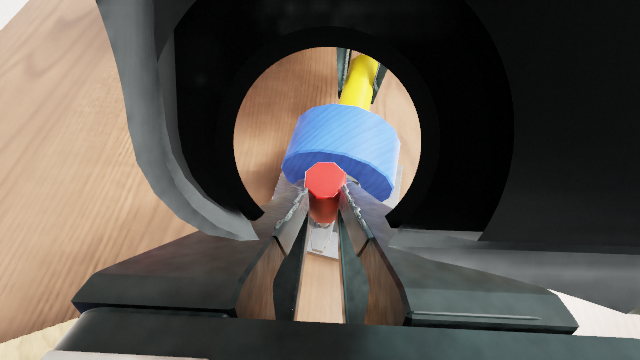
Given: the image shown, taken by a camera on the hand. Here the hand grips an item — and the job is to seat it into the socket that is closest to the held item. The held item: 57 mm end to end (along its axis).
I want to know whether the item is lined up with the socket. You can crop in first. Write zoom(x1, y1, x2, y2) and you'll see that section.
zoom(270, 170, 370, 270)
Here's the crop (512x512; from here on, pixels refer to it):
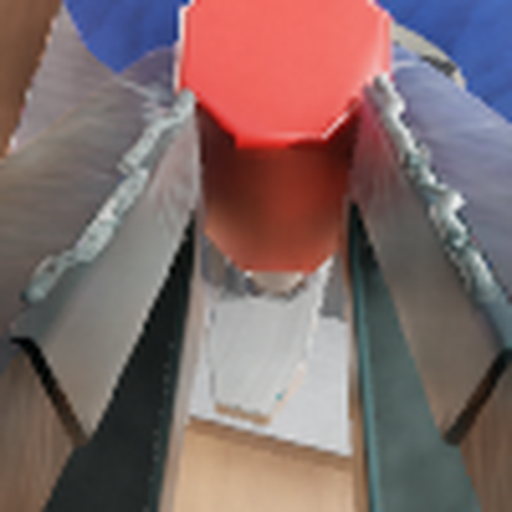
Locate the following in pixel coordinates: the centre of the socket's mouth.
(277, 260)
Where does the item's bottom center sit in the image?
(276, 282)
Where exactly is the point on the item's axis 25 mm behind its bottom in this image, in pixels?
(279, 203)
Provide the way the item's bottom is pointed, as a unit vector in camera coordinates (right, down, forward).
[0.00, 0.45, 0.89]
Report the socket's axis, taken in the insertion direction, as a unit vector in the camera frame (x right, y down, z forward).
[0.00, 0.44, 0.90]
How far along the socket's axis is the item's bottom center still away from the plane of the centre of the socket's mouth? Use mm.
0.7 mm
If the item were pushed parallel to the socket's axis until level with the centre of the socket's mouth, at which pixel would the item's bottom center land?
(276, 284)
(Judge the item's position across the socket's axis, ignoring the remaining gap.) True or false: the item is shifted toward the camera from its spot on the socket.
True
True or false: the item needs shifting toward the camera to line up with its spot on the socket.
False
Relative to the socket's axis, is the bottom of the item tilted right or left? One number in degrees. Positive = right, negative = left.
0
